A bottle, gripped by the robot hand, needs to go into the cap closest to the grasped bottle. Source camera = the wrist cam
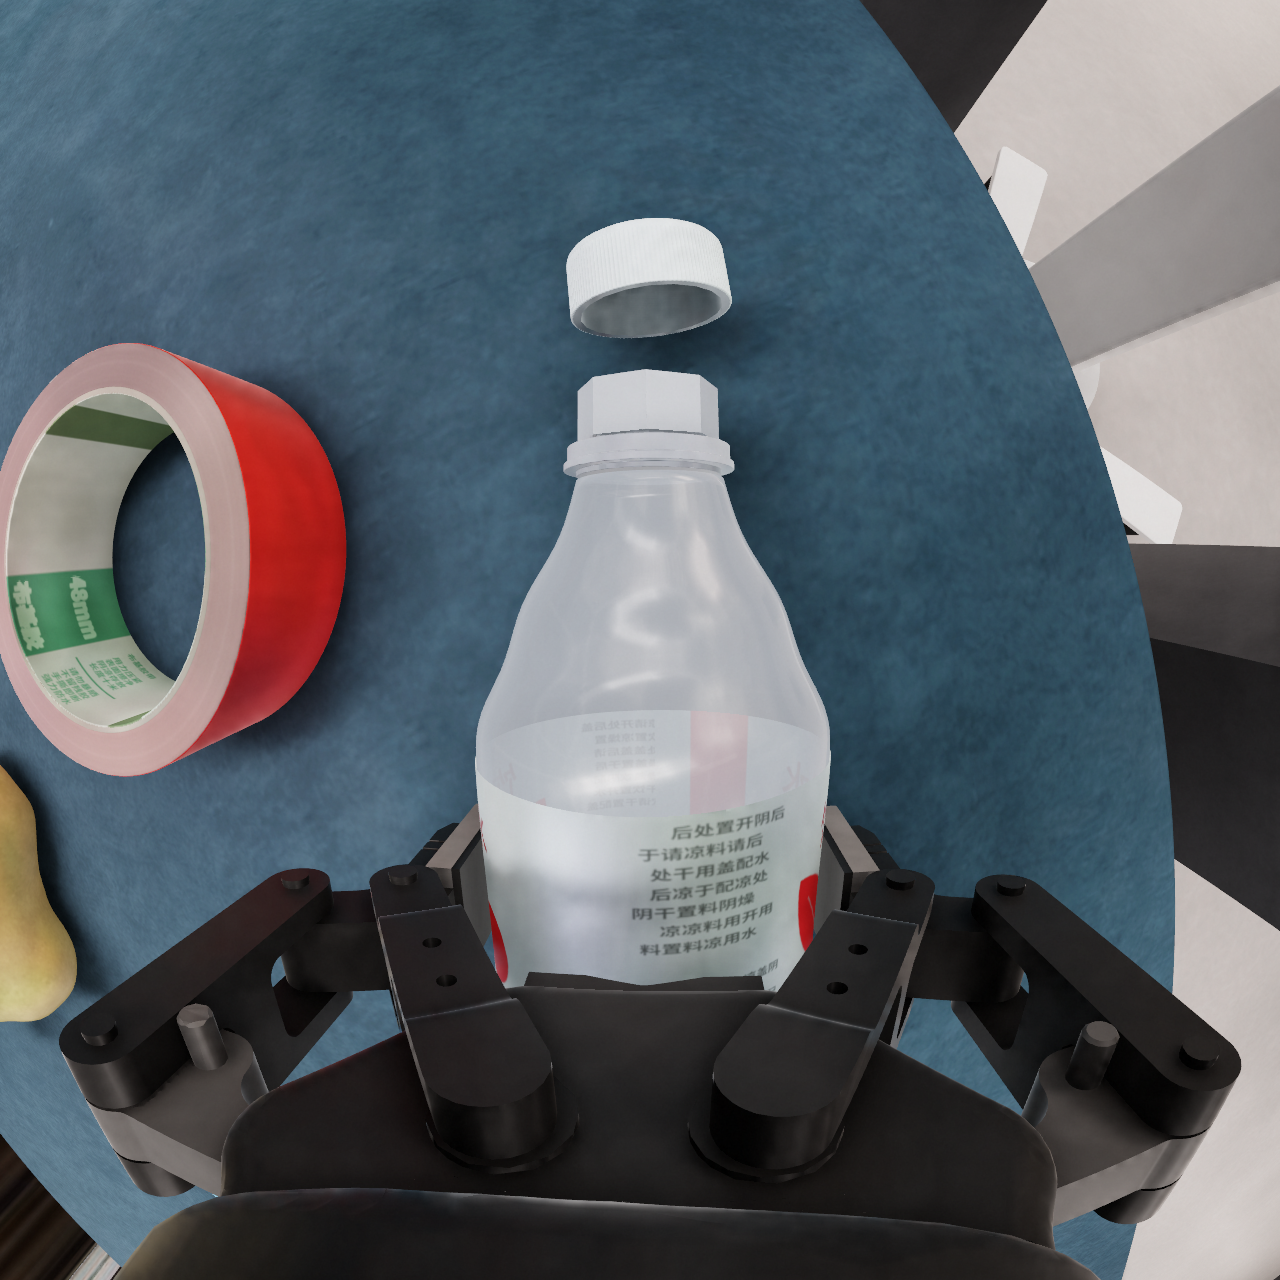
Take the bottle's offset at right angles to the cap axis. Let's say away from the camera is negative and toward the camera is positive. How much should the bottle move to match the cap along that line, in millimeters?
-1.9 mm
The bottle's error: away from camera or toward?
Toward the camera.
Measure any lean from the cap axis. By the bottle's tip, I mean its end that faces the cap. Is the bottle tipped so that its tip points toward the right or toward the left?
Its tip points toward the right.
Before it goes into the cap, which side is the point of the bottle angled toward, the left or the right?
It's angled toward the right.
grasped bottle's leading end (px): (647, 388)
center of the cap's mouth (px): (651, 311)
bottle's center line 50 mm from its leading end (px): (650, 650)
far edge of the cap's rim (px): (653, 333)
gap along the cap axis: 16.3 mm
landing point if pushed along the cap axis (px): (637, 310)
